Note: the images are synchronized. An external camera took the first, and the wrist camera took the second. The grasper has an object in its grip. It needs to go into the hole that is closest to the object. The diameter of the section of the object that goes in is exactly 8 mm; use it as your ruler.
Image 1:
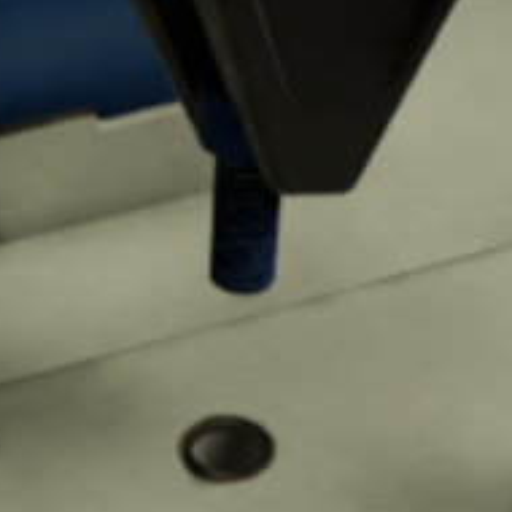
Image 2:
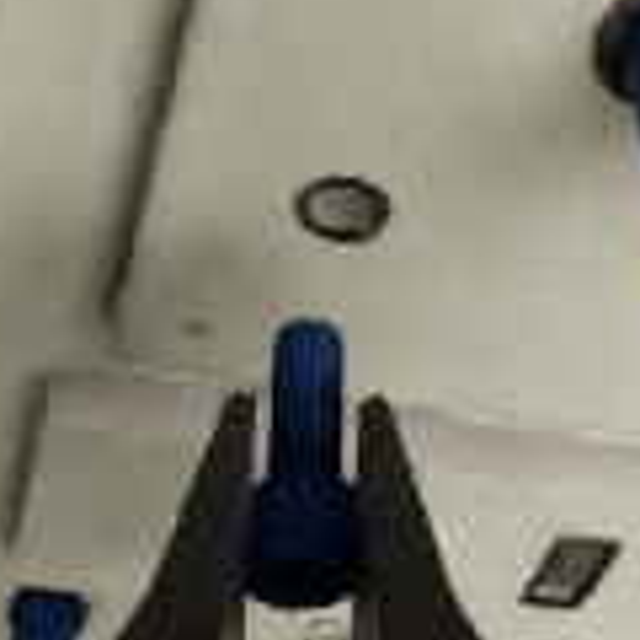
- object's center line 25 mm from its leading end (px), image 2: [302, 550]
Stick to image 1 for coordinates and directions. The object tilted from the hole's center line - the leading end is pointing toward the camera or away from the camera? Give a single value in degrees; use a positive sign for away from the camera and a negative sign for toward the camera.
-1.1
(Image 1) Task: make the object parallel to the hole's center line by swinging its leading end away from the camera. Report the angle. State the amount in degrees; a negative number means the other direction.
1.1
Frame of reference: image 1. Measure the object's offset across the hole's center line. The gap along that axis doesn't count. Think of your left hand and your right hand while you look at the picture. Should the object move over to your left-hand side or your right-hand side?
It should move over to the left-hand side.
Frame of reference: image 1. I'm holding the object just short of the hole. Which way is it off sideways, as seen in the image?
Right.
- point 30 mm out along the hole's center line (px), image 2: [338, 419]
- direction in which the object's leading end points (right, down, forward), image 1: [0.03, 0.79, 0.61]
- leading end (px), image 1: [241, 278]
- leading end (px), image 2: [309, 341]
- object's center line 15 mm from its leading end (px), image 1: [248, 174]
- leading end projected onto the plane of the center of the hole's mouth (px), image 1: [238, 419]
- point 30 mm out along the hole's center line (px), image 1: [229, 260]
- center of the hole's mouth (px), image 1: [226, 448]
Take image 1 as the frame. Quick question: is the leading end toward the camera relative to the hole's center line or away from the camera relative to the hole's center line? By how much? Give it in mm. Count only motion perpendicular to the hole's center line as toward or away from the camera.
away, 5.8 mm
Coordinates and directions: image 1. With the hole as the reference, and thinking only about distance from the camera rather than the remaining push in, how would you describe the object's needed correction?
Closer to the camera
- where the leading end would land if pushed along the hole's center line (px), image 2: [315, 184]
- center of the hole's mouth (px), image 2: [343, 210]
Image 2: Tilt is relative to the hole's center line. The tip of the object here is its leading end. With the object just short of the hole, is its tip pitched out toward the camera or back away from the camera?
Back away from the camera
